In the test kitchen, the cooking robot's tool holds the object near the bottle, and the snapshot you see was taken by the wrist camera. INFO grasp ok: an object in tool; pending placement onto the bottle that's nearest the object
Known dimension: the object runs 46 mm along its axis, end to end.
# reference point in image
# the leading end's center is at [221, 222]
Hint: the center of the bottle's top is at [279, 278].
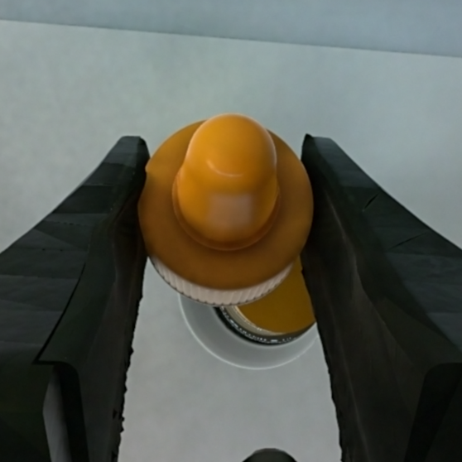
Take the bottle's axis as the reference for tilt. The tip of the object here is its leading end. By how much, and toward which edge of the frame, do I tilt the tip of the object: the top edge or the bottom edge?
4.9° toward the top edge
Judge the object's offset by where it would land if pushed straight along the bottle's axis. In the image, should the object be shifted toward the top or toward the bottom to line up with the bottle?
Toward the bottom
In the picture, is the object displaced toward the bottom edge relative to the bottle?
No
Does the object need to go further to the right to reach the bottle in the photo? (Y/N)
Y
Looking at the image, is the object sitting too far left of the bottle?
Yes
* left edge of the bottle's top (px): [227, 278]
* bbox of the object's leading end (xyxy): [142, 146, 301, 306]
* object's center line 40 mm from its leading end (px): [233, 161]
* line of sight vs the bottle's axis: 7.8°
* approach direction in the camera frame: [0.01, 0.32, 0.95]
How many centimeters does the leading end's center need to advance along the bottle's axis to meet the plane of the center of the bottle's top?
Can't tell exactly when looking along the axis: about 2.8 to 4.5 cm. A look from the side would settle it.
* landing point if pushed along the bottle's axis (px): [216, 239]
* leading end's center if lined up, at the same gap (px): [302, 272]
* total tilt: 4.9°
